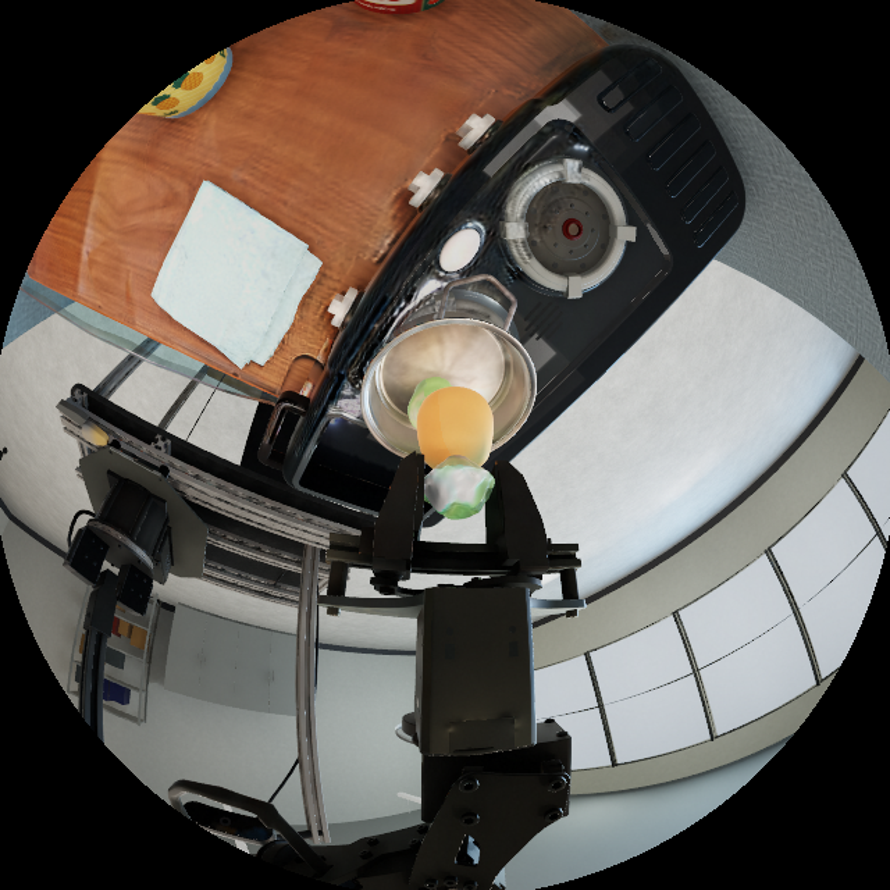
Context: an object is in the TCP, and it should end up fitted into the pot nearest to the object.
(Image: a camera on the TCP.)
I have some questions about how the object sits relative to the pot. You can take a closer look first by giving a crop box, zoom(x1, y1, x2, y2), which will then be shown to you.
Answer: zoom(350, 300, 640, 590)
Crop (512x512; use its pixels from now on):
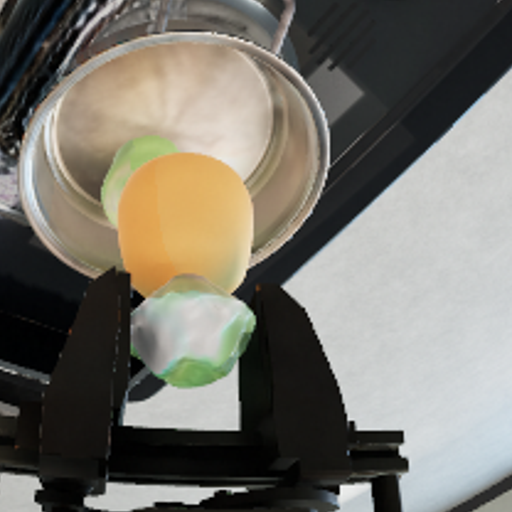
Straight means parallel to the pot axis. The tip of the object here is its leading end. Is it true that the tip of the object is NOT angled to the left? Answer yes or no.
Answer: yes
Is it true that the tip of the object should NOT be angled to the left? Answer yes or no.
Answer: no
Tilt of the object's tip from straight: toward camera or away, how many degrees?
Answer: Toward, 3°
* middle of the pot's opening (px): (179,182)
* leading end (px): (184,197)
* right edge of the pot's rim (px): (323,147)
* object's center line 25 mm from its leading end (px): (186,261)
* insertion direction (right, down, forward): [-0.13, -0.69, 0.71]
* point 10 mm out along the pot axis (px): (184,201)
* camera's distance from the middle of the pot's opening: 17.4 cm
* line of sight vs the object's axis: 43 degrees
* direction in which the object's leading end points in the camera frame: [0.00, -0.75, 0.66]
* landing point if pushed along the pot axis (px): (179,179)
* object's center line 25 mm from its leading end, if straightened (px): (199,255)
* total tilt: 9 degrees
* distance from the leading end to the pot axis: 1.0 mm
